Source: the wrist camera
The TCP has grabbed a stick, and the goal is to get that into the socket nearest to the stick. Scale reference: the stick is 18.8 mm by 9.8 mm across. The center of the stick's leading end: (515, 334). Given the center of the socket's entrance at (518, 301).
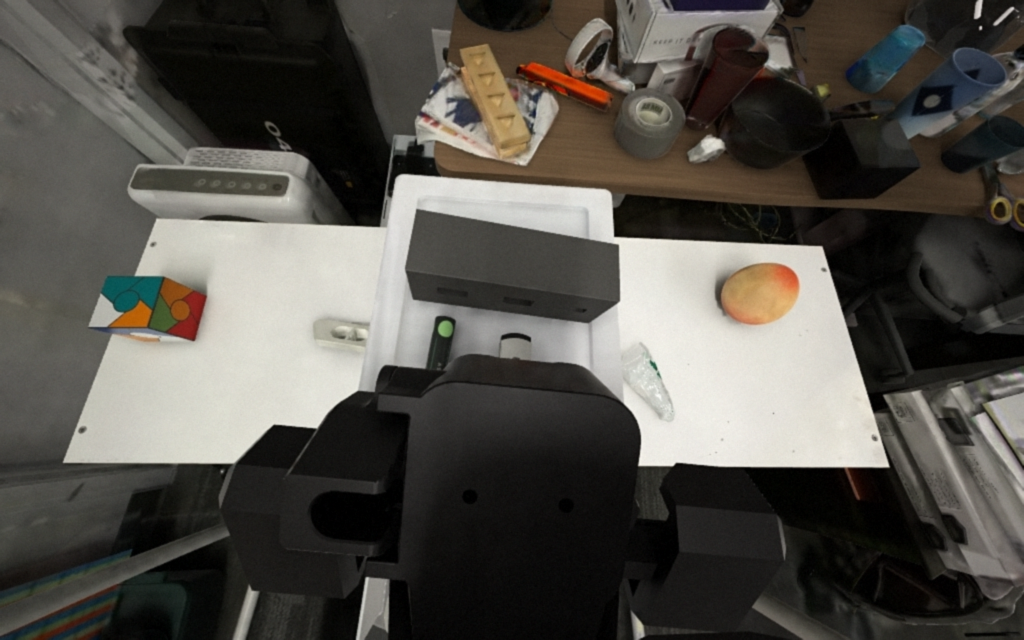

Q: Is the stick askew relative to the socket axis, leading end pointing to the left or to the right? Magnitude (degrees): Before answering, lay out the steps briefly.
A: Leading end at (515, 334)
10 mm back along its center line: (515, 350)
If it were straight, that would be at (514, 349)
The difference has a component of 0.4 px to the right
At about 1.64 px/mm, that's 0.4 / 1.64 = 0.2 mm
Its tail end leans asin(0.2 / 10) = 1° that way, so its leading end points to the left
Answer: 1° left

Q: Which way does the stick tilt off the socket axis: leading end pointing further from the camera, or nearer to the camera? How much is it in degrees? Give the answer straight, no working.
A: 4° nearer

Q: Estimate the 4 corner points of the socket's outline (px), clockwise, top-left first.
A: (504, 296), (534, 301), (530, 306), (501, 302)

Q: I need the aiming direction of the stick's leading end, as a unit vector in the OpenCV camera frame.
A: [0.05, -0.97, 0.24]

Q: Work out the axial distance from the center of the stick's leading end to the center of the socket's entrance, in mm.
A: 22.0

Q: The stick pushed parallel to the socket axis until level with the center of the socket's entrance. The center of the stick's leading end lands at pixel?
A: (518, 300)

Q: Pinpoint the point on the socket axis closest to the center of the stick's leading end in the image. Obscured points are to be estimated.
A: (515, 334)

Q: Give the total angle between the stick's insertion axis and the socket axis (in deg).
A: 4
